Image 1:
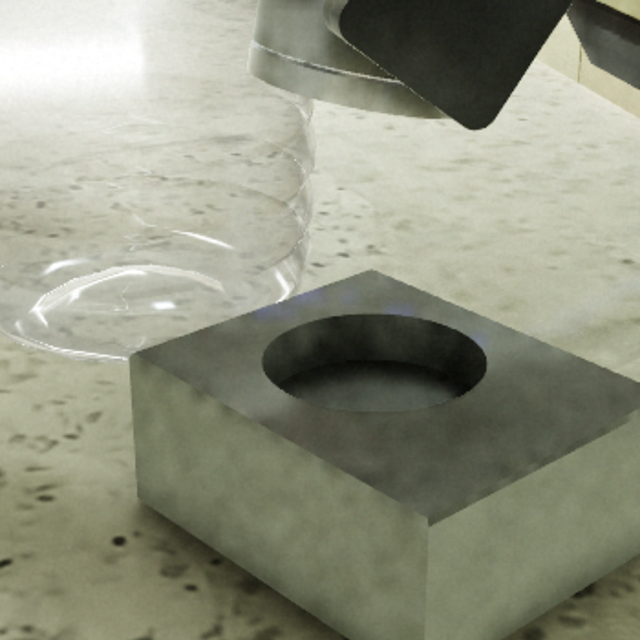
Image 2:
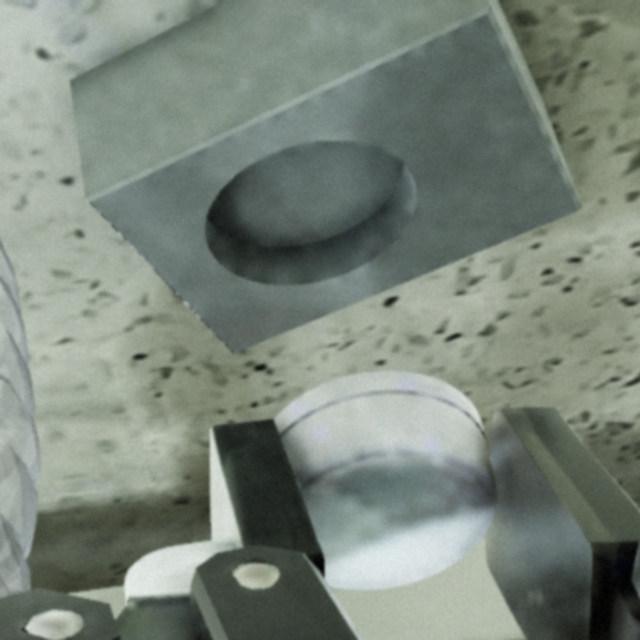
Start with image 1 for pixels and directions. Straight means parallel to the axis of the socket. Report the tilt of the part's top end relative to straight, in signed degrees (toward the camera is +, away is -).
-6°
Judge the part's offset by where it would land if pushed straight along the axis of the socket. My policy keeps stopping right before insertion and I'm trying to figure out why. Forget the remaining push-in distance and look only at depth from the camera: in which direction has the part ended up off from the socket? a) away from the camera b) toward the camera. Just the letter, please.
b
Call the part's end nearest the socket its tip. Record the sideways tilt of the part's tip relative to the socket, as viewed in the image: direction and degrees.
Left, 10°
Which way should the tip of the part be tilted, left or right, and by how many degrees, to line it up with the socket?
Right, 10 degrees
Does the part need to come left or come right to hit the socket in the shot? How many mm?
Right, 1.7 mm
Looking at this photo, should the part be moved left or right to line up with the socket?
It should be moved right.
